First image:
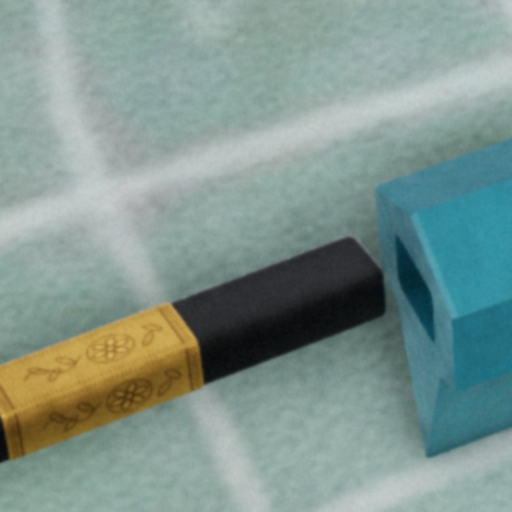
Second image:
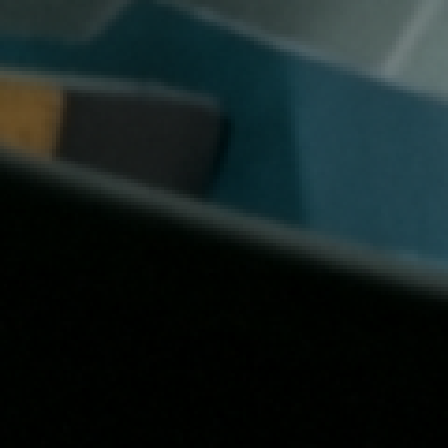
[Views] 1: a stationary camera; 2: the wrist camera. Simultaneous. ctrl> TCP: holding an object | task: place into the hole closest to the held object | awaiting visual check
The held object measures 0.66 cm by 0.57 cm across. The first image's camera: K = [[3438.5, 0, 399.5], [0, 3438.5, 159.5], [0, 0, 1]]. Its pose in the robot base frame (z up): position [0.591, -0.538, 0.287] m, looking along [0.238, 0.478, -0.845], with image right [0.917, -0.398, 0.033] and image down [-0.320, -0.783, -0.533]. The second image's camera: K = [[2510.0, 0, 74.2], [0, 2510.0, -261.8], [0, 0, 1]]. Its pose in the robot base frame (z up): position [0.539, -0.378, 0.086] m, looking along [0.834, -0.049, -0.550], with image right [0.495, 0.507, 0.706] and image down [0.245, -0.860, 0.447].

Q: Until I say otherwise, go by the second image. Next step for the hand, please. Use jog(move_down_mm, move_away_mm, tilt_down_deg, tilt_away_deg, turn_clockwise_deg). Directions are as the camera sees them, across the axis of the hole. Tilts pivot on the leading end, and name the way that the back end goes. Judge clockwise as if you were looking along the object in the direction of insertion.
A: jog(1.0, 2.5, -5, 2, 8)
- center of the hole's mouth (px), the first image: (415, 288)
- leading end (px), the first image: (372, 273)
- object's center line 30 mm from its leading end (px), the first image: (57, 393)
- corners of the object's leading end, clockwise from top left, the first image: (354, 229), (387, 269), (391, 317), (358, 277)
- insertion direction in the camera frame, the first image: [0.92, -0.32, 0.24]
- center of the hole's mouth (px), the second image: (156, 166)
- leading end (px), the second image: (171, 151)
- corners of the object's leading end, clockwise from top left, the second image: (138, 80), (229, 102), (205, 223), (114, 199)
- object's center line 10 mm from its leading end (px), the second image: (81, 146)
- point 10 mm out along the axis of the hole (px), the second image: (64, 146)
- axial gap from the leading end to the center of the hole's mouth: 3 mm
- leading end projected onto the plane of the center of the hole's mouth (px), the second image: (200, 157)
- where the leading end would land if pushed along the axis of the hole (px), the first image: (407, 260)

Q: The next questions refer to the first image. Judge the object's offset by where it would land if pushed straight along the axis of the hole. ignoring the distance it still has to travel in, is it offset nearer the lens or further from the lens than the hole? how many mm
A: nearer the lens, 1 mm

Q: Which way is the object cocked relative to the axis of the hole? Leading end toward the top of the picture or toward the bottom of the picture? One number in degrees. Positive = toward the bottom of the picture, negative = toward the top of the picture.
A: -1

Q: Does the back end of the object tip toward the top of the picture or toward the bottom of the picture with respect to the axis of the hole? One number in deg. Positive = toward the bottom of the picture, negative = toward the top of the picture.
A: 1

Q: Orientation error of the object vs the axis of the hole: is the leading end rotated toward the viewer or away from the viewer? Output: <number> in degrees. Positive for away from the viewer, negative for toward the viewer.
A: 5

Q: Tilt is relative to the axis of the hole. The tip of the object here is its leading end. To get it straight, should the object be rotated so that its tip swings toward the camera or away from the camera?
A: Toward the camera
